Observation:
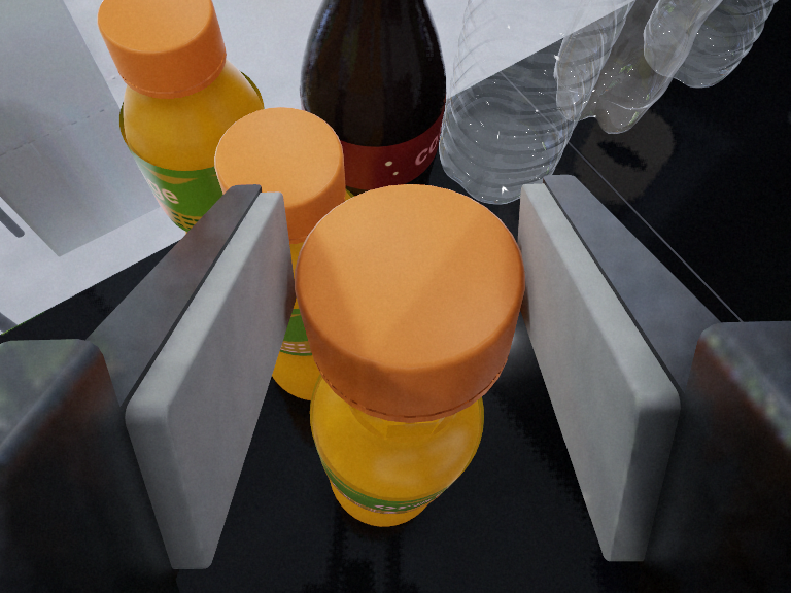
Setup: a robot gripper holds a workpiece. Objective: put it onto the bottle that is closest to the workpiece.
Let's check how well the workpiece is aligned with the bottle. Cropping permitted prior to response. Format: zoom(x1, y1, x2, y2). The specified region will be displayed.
zoom(200, 200, 580, 580)
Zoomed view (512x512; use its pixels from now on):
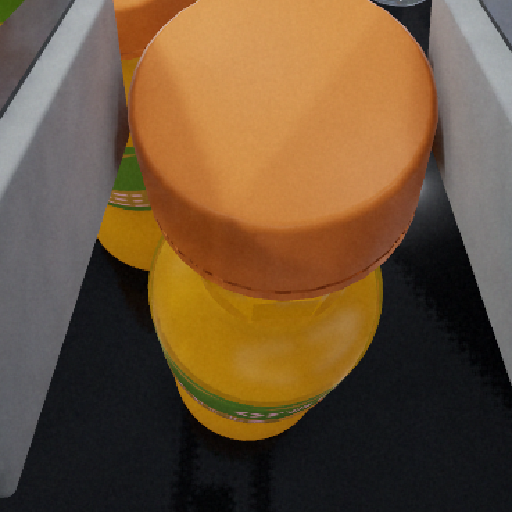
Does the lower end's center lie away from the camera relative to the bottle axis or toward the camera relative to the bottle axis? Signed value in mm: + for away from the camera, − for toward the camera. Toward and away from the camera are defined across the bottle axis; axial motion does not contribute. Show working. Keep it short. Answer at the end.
Lower end at [283, 173], bottle at [279, 225]
Gap along the axis ≈ 35.2 mm
Pushed straight on, it lands at [267, 253]
Its miss has a component of 30.3 px toward the camera
Scale that way ≈ 5.99 px/mm
Offset = 30.3 / 5.99 = 5.1 mm
Answer: -5.1
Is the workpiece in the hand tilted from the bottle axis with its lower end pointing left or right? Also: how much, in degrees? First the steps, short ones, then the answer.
Lower end at [283, 173]
10 mm back along its center line: [282, 128]
If it were straight, that would be at [290, 139]
The difference has a component of 9.8 px left
At about 9.13 px/mm, that's 9.8 / 9.13 = 1.1 mm
Its upper end leans asin(1.1 / 10) = 6° that way, so its lower end points right
Answer: Right, 6 degrees
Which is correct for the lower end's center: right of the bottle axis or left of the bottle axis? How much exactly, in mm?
Left, 1.0 mm
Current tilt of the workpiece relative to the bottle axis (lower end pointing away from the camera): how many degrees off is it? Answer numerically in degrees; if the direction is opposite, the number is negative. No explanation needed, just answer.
-7
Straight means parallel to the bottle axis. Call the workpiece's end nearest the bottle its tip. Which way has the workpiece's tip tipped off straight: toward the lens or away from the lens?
Toward the lens, by 7°.
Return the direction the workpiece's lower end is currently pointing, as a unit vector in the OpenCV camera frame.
[0.03, 0.53, 0.85]
